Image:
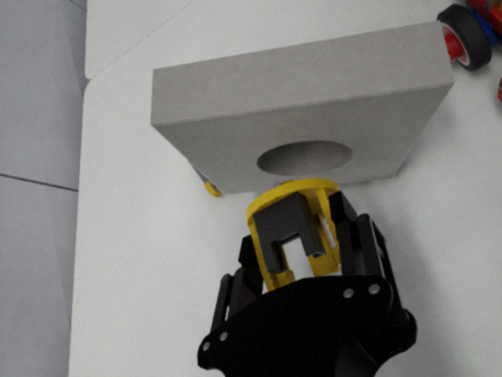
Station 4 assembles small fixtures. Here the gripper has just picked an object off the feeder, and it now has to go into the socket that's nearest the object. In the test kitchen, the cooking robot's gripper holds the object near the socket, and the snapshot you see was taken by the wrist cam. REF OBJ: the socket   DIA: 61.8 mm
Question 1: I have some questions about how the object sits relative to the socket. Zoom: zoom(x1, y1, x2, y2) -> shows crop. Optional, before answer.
zoom(170, 100, 390, 320)
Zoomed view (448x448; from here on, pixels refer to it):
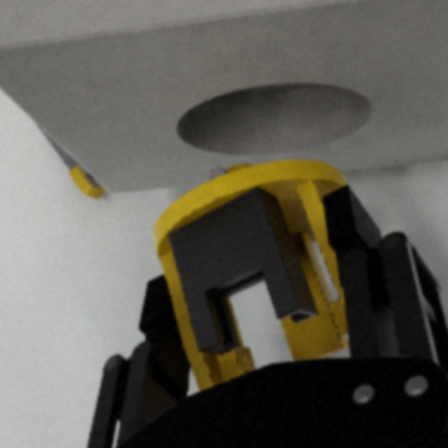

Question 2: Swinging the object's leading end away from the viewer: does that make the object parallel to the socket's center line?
No

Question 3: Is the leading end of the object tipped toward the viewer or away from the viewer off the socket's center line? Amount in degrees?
Away, 10°

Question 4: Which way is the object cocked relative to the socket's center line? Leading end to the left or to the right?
Left

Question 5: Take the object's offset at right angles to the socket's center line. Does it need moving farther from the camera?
Yes.

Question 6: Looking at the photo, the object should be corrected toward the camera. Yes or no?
No
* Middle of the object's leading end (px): (236, 174)
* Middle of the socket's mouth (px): (272, 123)
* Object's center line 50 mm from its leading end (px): (286, 326)
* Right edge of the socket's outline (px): (371, 114)
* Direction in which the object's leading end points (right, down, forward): [-0.23, -0.85, 0.47]

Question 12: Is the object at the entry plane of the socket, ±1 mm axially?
No
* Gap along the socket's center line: 17 mm
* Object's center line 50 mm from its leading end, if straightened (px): (248, 338)
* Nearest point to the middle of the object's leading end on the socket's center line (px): (277, 173)
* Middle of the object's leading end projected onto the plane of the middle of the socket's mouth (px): (232, 123)
